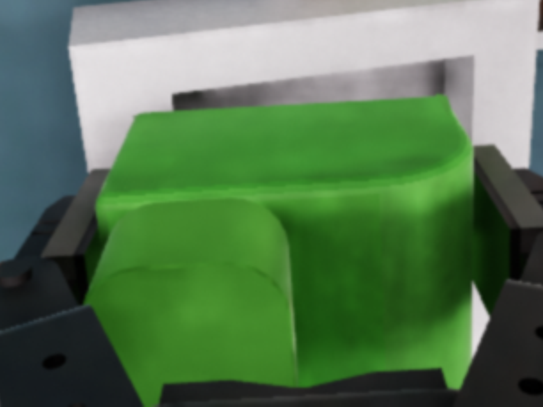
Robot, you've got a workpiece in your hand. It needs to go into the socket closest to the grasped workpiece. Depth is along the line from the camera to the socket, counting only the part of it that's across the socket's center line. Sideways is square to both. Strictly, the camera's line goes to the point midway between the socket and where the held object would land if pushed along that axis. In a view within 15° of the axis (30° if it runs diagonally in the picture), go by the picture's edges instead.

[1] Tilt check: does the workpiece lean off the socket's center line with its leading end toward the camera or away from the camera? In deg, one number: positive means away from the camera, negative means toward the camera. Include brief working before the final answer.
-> Leading end at (298,242)
30 mm back along its center line: (303,329)
If it were straight, that would be at (336,334)
The difference has a component of 16.7 px toward the camera
At about 4.51 px/mm, that's 16.7 / 4.51 = 3.7 mm
Its tail end leans asin(3.7 / 30) = 7° that way, so its leading end points away from the camera
So: 7

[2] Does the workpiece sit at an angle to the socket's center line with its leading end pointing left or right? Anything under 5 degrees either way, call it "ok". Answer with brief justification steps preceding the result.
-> Leading end at (298,242)
30 mm back along its center line: (303,329)
If it were straight, that would be at (336,334)
The difference has a component of 27.5 px left
At about 5.69 px/mm, that's 27.5 / 5.69 = 4.8 mm
Its tail end leans asin(4.8 / 30) = 9° that way, so its leading end points right
So: Right

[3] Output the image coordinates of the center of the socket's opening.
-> (332,210)

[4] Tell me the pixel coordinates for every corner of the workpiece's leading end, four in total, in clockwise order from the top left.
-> (132,112), (445,92), (447,358), (166,375)

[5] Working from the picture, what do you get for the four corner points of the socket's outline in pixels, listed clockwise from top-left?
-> (171,93), (475,54), (465,306), (200,355)

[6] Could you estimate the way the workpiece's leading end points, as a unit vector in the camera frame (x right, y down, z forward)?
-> [0.00, -0.30, 0.96]

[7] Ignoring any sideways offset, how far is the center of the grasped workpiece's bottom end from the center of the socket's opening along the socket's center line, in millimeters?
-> 9.2 mm

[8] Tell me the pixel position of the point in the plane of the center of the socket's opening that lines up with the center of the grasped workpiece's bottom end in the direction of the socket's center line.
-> (288,219)
